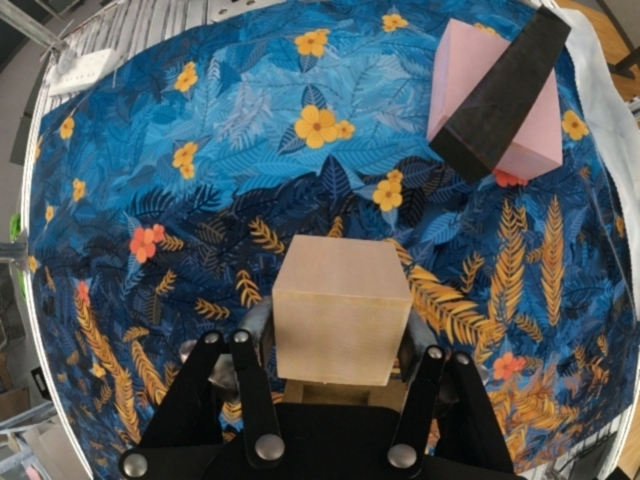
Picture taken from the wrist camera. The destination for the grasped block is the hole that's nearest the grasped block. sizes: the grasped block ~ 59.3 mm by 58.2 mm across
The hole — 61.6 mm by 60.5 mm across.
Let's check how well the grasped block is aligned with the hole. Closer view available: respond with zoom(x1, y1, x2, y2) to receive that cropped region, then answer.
zoom(150, 140, 490, 480)
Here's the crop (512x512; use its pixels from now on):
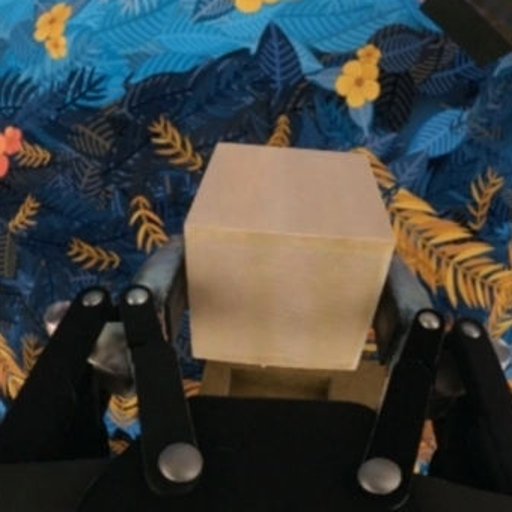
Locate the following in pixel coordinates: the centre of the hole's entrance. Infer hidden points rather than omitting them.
[277, 413]
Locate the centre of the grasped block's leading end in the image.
[277, 310]
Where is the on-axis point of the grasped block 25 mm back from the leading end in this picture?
[283, 264]
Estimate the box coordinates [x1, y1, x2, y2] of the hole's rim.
[213, 367, 332, 462]
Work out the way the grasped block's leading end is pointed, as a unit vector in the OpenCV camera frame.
[-0.05, 0.91, 0.41]
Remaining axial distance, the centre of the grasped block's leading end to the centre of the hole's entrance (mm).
89.4 mm
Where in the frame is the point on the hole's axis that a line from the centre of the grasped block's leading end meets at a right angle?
[293, 300]
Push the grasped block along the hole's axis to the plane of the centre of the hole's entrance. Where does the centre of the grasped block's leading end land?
[265, 422]
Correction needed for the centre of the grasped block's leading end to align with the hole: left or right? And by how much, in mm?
6.0 mm right
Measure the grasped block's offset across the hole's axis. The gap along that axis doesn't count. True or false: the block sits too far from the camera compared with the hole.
False
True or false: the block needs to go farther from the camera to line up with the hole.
True
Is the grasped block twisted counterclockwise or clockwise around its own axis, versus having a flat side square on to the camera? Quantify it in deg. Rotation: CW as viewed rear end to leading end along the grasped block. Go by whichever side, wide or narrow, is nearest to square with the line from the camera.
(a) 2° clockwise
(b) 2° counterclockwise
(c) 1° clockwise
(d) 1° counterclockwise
b
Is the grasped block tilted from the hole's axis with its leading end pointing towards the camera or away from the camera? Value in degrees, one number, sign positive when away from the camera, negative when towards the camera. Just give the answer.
2
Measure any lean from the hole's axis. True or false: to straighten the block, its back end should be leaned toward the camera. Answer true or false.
false
